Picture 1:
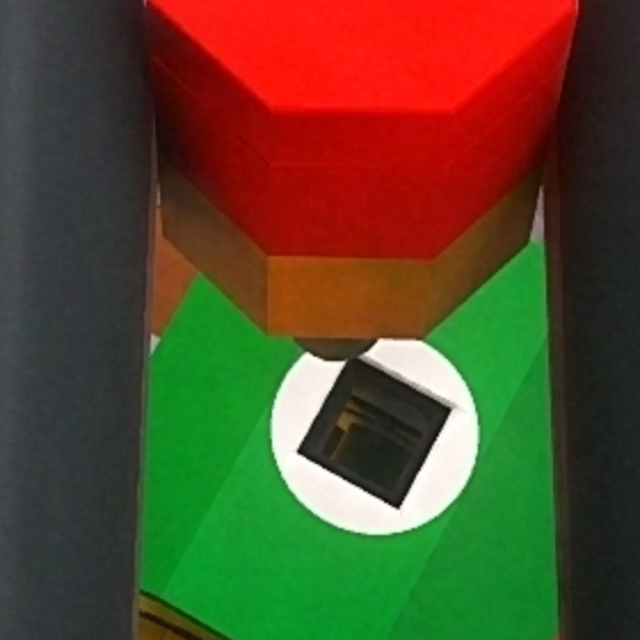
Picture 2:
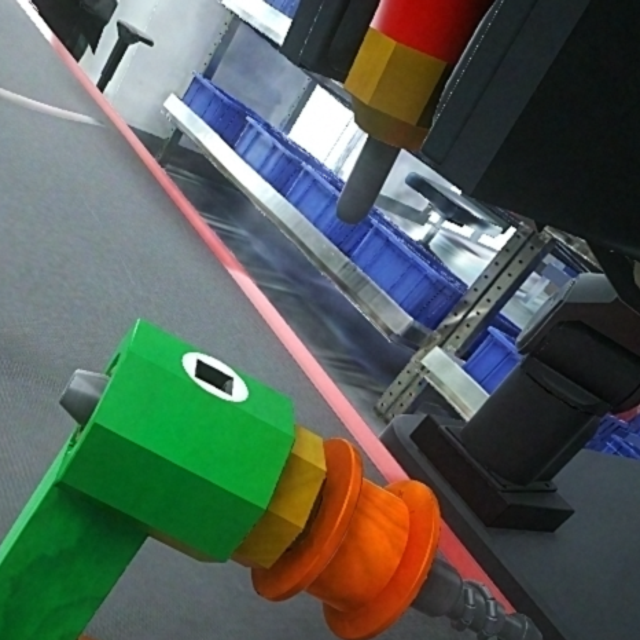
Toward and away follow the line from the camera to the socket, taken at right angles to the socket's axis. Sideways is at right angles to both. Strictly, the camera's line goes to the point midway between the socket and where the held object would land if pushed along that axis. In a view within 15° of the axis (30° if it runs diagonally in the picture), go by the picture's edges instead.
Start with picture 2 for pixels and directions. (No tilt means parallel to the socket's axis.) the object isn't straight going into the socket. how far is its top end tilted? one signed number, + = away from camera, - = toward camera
-7°
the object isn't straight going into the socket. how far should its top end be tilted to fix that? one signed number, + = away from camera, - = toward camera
+7°
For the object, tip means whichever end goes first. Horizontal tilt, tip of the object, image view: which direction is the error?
Right
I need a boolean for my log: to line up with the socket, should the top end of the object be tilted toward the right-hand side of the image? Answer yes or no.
yes
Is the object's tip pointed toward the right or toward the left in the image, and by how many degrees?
Toward the right, 8°
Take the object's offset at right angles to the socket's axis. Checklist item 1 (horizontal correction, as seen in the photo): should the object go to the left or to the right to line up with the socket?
Left
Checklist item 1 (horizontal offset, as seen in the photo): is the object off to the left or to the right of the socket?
Right
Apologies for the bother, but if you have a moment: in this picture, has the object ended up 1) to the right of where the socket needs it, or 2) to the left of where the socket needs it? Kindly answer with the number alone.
1
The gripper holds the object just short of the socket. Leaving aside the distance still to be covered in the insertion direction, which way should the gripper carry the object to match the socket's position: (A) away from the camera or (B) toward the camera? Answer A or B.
A
